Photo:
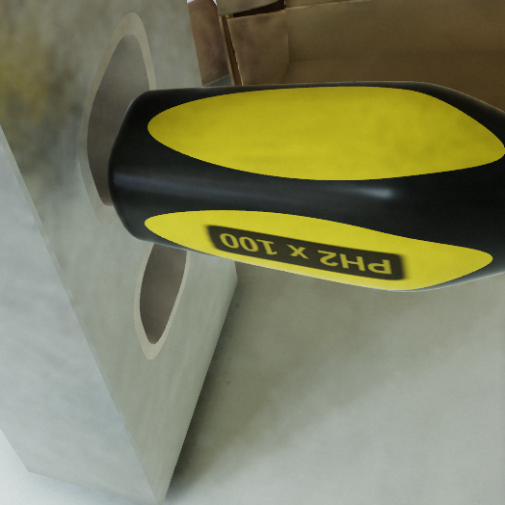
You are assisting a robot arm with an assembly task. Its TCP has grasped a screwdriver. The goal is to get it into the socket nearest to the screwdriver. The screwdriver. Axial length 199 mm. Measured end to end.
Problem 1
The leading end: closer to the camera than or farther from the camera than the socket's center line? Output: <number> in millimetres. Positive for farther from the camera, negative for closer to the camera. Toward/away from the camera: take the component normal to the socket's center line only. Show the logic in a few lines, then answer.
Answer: Leading end at (127, 164), socket at (120, 121)
Gap along the axis ≈ 6.2 mm
Pushed straight in, it lands at (92, 159)
Its miss has a component of 21.5 px closer to the camera
Scale that way ≈ 2.01 px/mm
Offset = 21.5 / 2.01 = 10.7 mm
Answer: -10.7

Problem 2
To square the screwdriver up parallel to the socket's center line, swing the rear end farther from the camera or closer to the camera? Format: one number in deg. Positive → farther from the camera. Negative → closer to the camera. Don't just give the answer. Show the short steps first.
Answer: If it were straight, the screwdriver would be seen about 71° from end-on
It's seen about 66° from end-on
Its rear end leans 71 - 66 = 5° closer to the camera, so its leading end points farther from the camera
Answer: 5

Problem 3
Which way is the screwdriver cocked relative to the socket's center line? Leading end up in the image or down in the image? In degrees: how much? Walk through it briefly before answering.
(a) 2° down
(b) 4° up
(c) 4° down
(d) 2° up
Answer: Leading end at (127, 164)
50 mm back along its center line: (442, 191)
If it were straight, that would be at (442, 214)
The difference has a component of 23.1 px up in the image
At about 6.9 px/mm, that's 23.1 / 6.9 = 3.3 mm
Its rear end leans asin(3.3 / 50) = 4° that way, so its leading end points down in the image
Answer: c
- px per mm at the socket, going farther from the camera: 1.9
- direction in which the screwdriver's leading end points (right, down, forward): [-0.86, -0.14, 0.48]
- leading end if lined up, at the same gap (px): (153, 126)
